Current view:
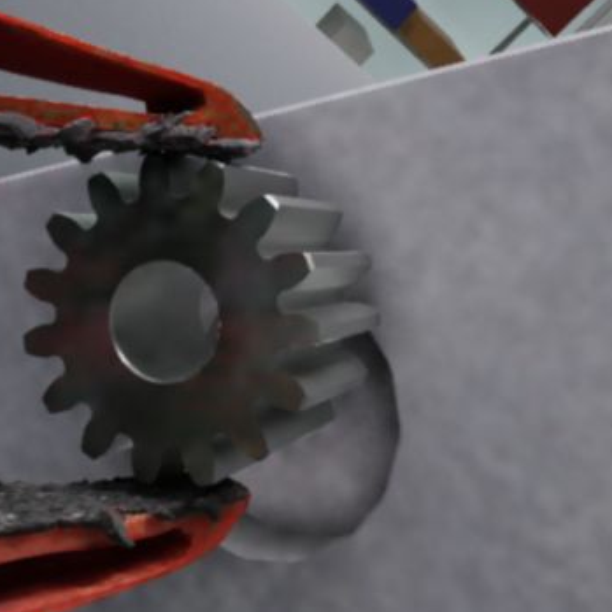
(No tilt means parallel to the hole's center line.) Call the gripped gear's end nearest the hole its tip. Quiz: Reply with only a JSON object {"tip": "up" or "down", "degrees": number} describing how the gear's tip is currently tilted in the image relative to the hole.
{"tip": "up", "degrees": 2}
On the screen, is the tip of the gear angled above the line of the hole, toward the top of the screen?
Yes
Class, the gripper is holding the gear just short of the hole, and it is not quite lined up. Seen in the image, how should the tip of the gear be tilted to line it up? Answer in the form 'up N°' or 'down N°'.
down 2°
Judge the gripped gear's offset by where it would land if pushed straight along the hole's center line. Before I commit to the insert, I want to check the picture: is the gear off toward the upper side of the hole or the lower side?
It's off toward the upper side in the picture.
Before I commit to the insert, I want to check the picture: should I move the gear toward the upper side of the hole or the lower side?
Move it toward the lower side in the picture.
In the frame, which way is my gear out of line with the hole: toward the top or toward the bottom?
top
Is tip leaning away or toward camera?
away
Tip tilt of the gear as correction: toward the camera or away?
As correction, the tip should be tilted 6° toward the camera.
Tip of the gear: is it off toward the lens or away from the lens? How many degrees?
Away from the lens, 6°
